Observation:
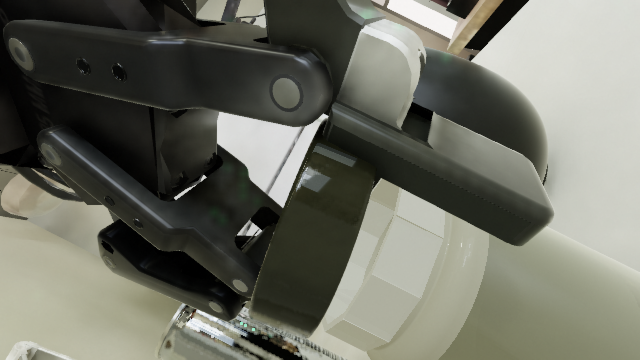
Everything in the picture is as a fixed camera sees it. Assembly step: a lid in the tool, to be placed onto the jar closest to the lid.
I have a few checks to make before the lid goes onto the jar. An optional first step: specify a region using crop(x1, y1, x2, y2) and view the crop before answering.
crop(200, 60, 500, 360)
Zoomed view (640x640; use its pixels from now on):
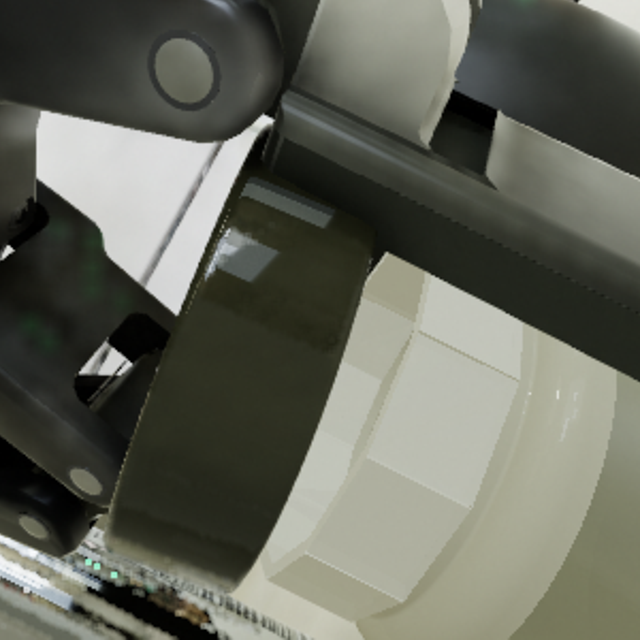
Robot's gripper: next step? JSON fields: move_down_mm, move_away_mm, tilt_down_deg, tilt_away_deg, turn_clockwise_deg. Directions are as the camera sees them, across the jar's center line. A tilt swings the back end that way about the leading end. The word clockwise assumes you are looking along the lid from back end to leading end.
{"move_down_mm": 0.2, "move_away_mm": 0.4, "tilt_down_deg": -6, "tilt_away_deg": 0, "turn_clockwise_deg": 0}
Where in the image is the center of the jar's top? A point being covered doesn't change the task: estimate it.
(339, 387)
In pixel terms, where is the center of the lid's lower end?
(296, 364)
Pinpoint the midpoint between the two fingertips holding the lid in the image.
(560, 460)
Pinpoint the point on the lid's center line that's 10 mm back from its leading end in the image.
(207, 330)
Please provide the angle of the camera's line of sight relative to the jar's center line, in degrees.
78
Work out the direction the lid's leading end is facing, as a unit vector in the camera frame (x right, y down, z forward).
[0.94, 0.35, 0.01]
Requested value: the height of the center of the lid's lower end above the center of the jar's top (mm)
5.1
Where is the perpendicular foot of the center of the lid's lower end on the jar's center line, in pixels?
(295, 366)
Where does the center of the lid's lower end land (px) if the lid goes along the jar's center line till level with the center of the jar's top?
(340, 386)
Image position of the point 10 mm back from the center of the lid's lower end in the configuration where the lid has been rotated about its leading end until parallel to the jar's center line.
(211, 322)
